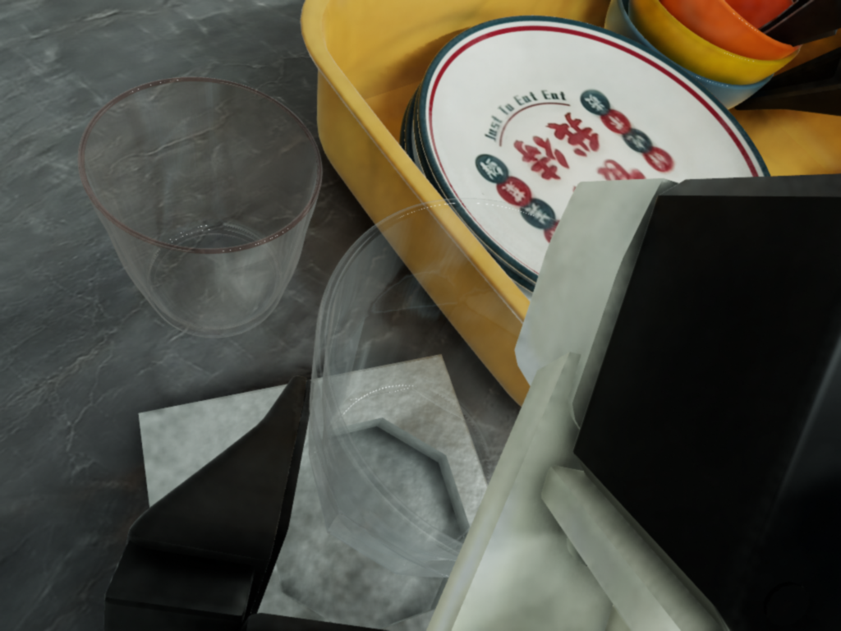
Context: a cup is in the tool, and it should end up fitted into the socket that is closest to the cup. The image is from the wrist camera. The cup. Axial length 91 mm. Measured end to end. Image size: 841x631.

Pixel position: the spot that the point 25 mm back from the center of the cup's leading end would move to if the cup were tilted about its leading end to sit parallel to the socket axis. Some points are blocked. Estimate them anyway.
[421, 451]

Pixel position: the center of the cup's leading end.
[402, 472]

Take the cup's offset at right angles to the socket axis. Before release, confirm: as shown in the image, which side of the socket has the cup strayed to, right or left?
Right

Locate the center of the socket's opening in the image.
[371, 517]

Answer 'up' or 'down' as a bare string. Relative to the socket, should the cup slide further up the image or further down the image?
down

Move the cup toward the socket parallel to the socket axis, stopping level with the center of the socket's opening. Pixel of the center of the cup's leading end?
[395, 479]

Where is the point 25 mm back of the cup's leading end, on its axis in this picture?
[424, 449]

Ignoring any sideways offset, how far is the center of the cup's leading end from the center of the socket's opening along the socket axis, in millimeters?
Can't tell exactly from nearly end-on: about 4 to 26 mm. A look from the side would help.

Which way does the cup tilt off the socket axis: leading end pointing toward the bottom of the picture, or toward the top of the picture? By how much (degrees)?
1° down

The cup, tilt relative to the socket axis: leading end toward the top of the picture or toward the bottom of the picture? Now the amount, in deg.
1° down

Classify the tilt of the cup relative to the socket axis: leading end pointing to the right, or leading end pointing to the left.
Left

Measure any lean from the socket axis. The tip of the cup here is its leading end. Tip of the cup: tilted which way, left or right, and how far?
2° to the left

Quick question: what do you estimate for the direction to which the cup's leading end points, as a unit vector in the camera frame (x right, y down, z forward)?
[-0.29, 0.49, 0.82]
